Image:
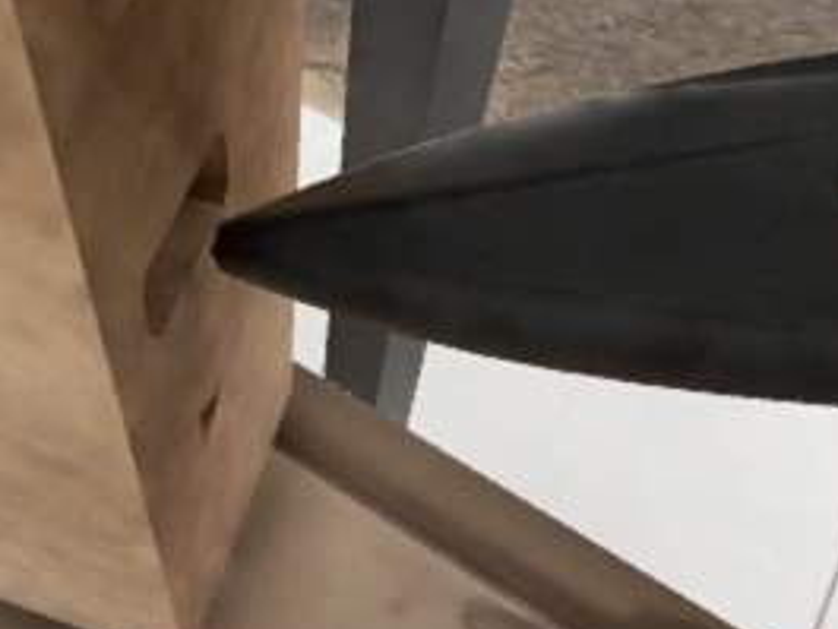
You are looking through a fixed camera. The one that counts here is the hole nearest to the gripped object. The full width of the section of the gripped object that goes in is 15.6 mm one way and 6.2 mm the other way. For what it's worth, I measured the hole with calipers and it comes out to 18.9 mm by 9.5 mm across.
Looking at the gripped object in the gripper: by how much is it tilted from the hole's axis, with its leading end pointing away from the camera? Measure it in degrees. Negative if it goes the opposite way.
3
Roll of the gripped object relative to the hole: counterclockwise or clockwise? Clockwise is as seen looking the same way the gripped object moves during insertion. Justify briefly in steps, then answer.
Across its leading end, its midline runs from (213, 267) to (220, 229)
Matched to the hole, that would run from (213, 265) to (221, 230)
So it's rolled about 4° counterclockwise
Answer: counterclockwise
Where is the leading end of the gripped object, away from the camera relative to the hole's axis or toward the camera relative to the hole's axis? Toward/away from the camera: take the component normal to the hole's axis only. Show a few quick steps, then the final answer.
Leading end at (217, 247), hole at (189, 234)
Gap along the axis ≈ 1.5 mm
Pushed straight in, it lands at (202, 243)
Its miss has a component of 14.9 px away from the camera
Scale that way ≈ 3.21 px/mm
Offset = 14.9 / 3.21 = 4.6 mm
Answer: away
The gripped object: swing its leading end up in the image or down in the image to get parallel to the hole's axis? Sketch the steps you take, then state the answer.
Leading end at (217, 247)
30 mm back along its center line: (574, 231)
If it were straight, that would be at (559, 336)
The difference has a component of 104.6 px up in the image
At about 12.42 px/mm, that's 104.6 / 12.42 = 8.4 mm
Its rear end leans asin(8.4 / 30) = 16° that way, so its leading end points down in the image
Answer: up
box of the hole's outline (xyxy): [139, 119, 229, 353]
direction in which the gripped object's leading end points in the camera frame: [-0.96, 0.02, 0.29]
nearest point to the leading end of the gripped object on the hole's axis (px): (205, 238)
